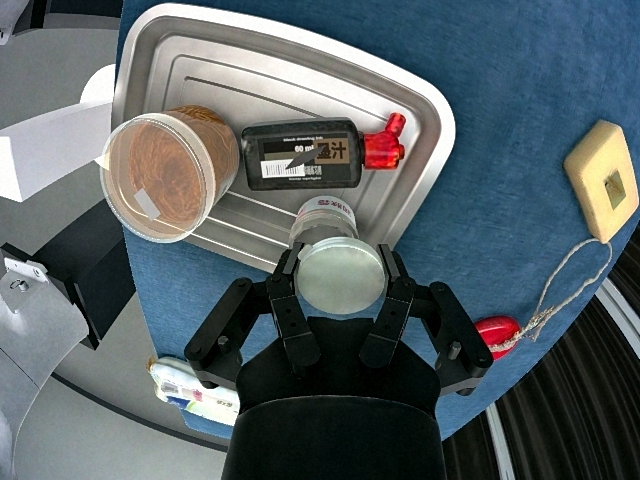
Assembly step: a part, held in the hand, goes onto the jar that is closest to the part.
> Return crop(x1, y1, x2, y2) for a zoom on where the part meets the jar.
crop(250, 170, 430, 350)
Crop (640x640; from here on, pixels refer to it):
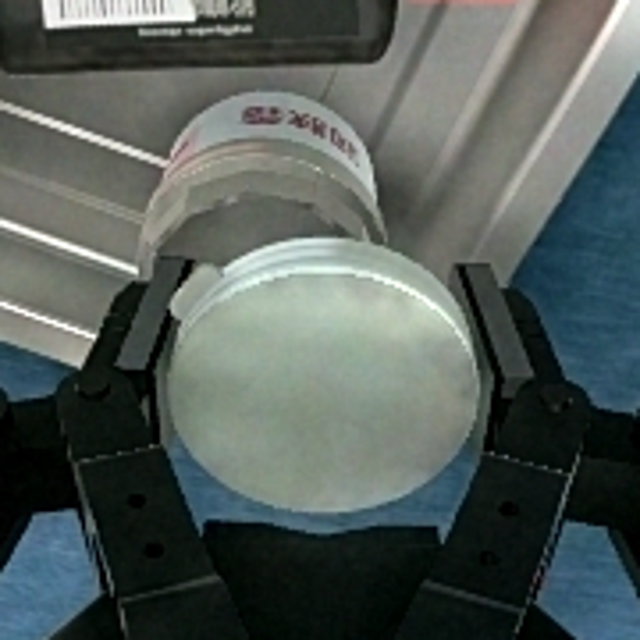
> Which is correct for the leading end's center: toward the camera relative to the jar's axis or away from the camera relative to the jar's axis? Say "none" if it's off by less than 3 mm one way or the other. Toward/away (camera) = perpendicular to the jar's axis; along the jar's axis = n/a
none
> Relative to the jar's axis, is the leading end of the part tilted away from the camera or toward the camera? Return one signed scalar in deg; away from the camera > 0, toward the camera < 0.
1
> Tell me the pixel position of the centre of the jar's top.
(258, 299)
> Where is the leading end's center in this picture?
(323, 366)
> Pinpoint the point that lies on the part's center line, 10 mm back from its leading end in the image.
(323, 401)
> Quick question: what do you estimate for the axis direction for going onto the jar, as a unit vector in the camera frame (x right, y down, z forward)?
[0.06, -0.52, 0.85]
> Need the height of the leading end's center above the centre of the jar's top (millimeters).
17.9 mm
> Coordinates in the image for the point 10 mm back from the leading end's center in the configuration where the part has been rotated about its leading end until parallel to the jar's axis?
(323, 402)
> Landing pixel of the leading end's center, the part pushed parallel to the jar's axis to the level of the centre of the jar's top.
(324, 307)
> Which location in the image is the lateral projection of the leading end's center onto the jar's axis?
(252, 357)
